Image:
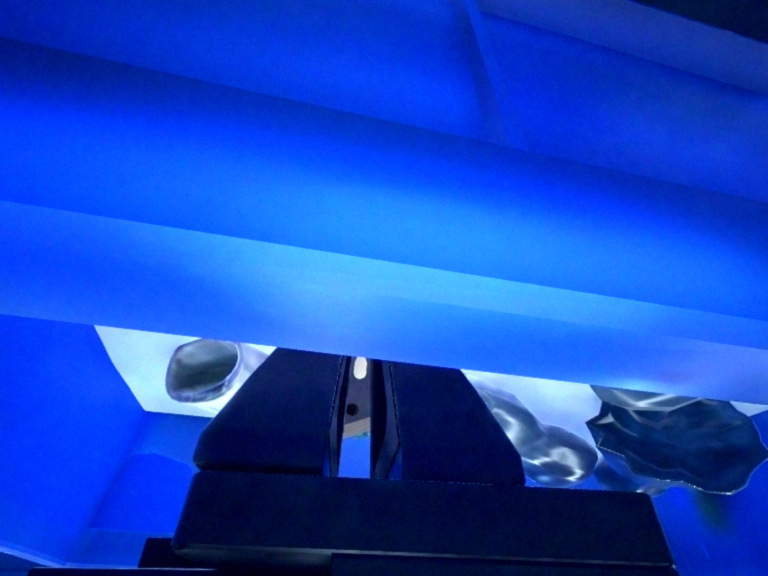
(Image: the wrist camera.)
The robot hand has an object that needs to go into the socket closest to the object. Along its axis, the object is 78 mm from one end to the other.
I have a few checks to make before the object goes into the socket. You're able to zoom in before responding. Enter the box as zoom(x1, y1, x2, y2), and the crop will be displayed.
zoom(300, 340, 400, 440)
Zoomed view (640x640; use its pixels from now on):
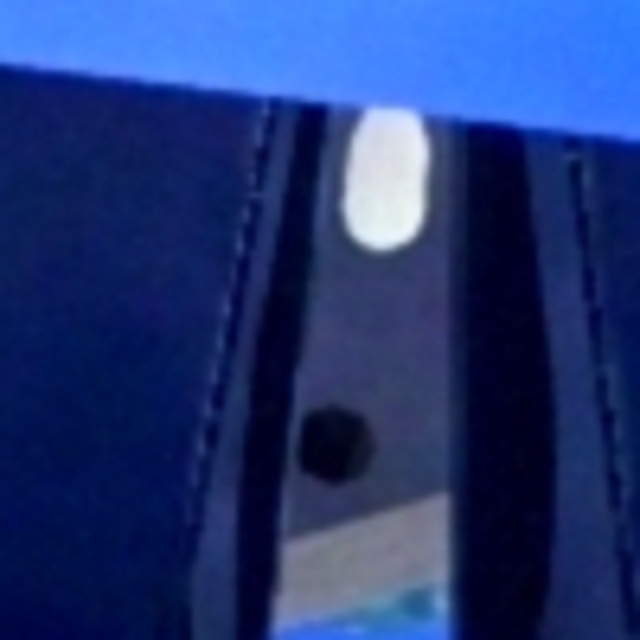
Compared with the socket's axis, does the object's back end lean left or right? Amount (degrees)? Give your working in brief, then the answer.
Leading end at (381, 237)
10 mm back along its center line: (388, 152)
If it were straight, that would be at (407, 159)
The difference has a component of 19.9 px left
At about 17.04 px/mm, that's 19.9 / 17.04 = 1.2 mm
Its back end leans asin(1.2 / 10) = 7° that way, so its leading end points right
Answer: 7° left
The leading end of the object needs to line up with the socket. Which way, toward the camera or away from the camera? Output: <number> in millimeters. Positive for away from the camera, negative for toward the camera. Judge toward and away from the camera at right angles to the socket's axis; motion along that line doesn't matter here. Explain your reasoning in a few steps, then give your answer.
Leading end at (381, 237), socket at (334, 444)
Gap along the axis ≈ 27.6 mm
Pushed straight in, it lands at (321, 417)
Its miss has a component of 21.2 px away from the camera
Scale that way ≈ 13.79 px/mm
Offset = 21.2 / 13.79 = 1.5 mm
Answer: -1.5
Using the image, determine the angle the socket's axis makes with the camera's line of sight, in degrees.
24
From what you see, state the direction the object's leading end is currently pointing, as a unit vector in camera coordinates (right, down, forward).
[-0.09, 0.66, 0.75]
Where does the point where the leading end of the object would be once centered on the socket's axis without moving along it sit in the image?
(396, 266)
